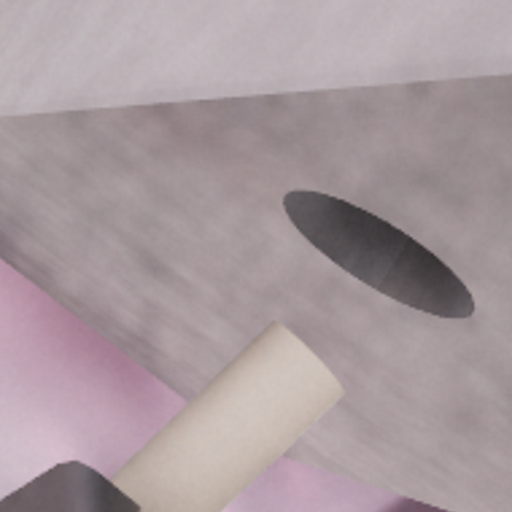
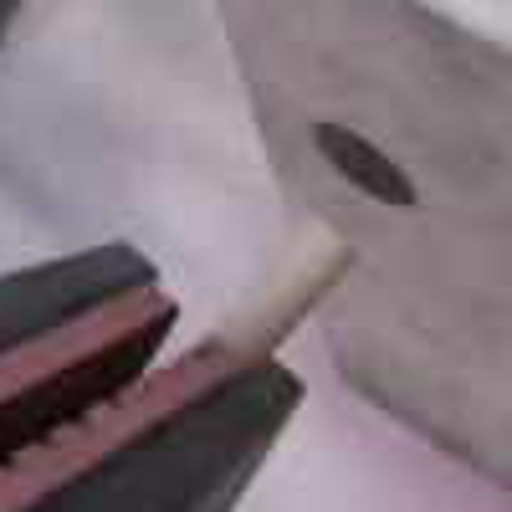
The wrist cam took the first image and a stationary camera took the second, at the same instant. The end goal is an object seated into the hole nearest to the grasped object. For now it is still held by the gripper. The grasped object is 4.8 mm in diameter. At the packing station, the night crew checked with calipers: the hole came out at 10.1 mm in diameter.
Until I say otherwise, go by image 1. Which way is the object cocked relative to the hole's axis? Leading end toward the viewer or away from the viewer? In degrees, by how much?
5° toward

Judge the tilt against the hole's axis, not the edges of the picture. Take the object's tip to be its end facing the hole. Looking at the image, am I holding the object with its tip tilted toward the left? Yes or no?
No

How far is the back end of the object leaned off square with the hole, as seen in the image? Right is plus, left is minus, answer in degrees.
-13°

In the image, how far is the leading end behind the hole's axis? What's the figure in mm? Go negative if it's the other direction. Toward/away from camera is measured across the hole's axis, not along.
2.2

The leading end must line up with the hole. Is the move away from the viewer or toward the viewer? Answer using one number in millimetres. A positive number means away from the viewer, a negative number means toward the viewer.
-2.2
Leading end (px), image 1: (308, 357)
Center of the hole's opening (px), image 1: (377, 255)
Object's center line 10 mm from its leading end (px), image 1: (155, 504)
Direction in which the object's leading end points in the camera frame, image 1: [0.72, -0.69, -0.02]
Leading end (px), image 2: (335, 235)
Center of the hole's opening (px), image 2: (362, 164)
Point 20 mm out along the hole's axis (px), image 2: (198, 378)
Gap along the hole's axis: 5.3 mm
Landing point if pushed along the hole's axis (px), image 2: (375, 182)
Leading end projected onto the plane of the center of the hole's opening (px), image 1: (367, 266)

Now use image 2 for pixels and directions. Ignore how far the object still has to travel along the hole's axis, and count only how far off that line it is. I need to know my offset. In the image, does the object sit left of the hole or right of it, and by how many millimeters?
Right of it, 1.7 mm
